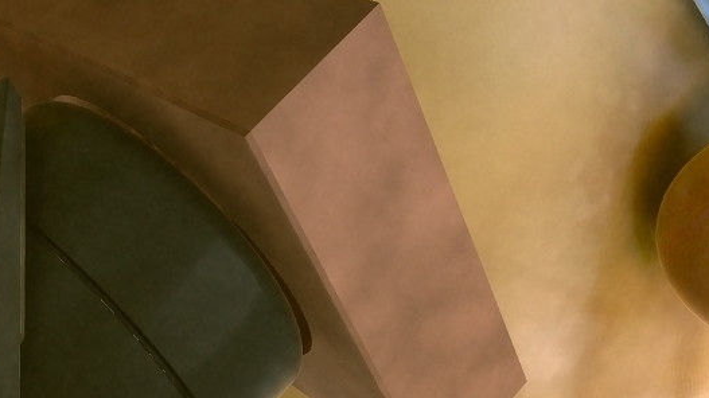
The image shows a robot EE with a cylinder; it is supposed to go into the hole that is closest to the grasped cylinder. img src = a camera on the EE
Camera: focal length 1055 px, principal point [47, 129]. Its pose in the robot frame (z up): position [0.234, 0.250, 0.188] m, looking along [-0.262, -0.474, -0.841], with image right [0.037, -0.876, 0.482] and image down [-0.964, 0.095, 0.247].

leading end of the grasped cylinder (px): [167, 231]
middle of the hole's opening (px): [173, 227]
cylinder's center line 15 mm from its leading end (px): [96, 300]
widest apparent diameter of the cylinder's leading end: 364 px
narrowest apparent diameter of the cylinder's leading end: 102 px
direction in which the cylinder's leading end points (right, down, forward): [0.71, -0.65, 0.26]
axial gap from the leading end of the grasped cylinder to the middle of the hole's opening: 3.6 mm
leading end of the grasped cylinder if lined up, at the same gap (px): [157, 242]
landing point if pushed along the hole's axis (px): [183, 215]

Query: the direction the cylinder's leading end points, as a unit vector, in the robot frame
[0.58, -0.81, -0.04]

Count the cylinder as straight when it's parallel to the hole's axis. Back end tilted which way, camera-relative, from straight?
Toward the camera.

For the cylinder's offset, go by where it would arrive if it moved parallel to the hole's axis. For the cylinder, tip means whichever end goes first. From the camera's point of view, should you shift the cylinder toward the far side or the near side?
The far side

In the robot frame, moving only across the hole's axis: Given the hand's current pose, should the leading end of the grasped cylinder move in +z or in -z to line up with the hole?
-z
